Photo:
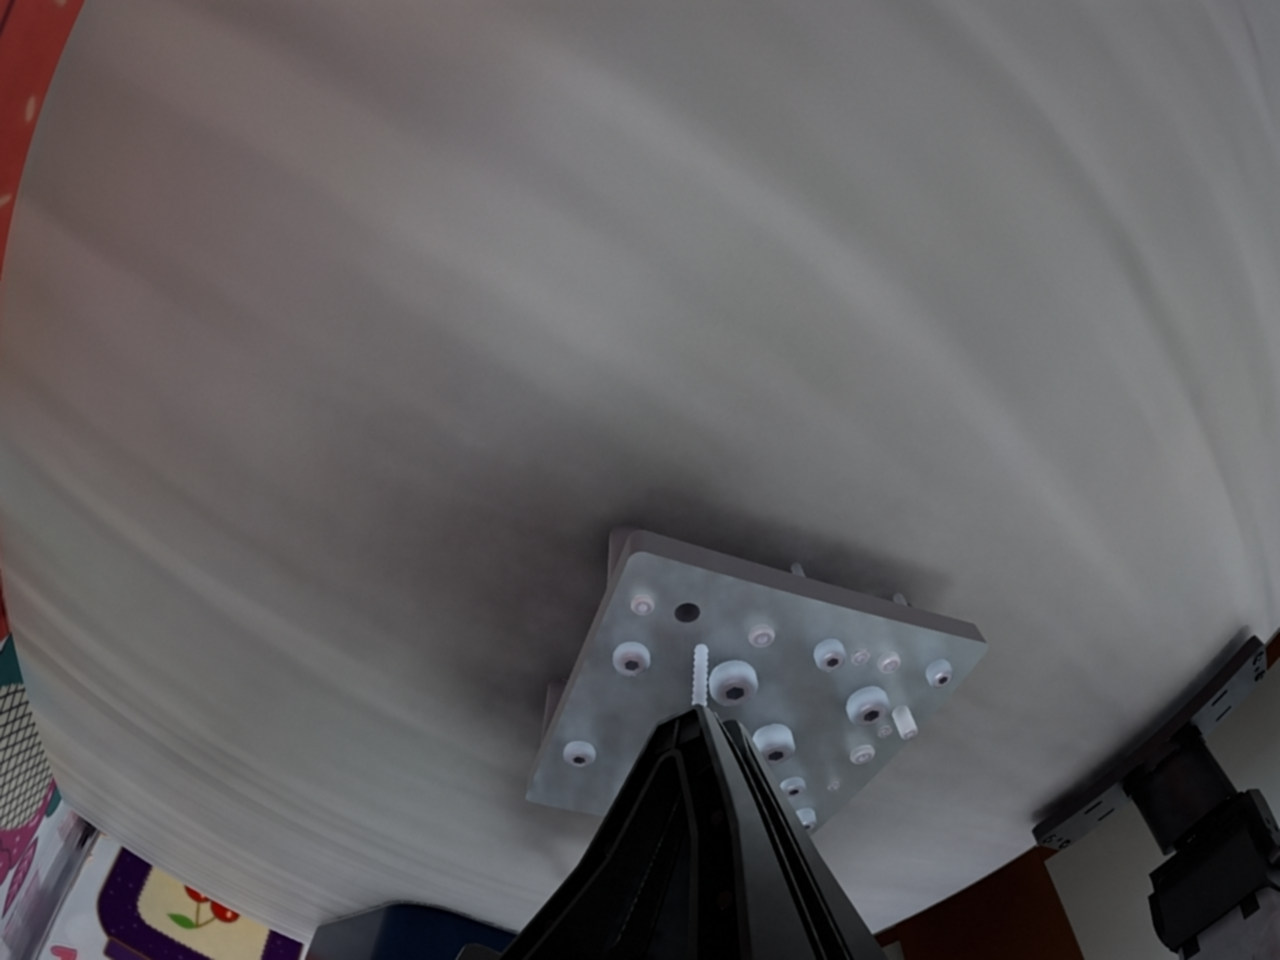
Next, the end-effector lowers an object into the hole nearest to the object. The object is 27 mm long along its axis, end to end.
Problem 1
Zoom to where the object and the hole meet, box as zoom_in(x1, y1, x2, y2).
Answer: zoom_in(630, 590, 780, 740)
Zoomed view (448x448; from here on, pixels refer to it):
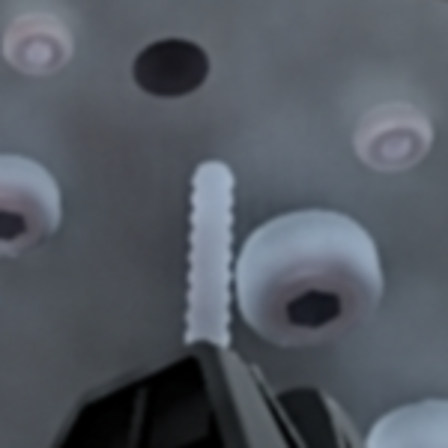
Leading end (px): (213, 172)
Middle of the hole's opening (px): (171, 68)
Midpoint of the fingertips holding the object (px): (202, 435)
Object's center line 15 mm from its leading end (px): (208, 323)
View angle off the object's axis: 50°
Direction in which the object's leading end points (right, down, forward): [0.10, -0.55, 0.83]
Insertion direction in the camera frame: [-0.02, -0.47, 0.88]
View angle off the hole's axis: 41°
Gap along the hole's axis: 5.2 mm
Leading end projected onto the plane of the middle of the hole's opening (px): (206, 128)

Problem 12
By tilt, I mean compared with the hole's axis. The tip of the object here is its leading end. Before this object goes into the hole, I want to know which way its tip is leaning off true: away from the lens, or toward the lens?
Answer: Toward the lens

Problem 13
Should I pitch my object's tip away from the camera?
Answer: Yes.

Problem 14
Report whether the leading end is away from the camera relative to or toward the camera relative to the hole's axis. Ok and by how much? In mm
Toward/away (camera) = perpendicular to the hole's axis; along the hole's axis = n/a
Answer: Away, 7.2 mm

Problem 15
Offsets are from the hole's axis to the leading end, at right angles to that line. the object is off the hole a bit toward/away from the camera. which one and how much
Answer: away, 7.2 mm

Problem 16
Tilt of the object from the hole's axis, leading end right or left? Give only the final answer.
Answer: Right

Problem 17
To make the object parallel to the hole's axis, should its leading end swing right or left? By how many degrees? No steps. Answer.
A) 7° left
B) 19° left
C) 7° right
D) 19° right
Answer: A
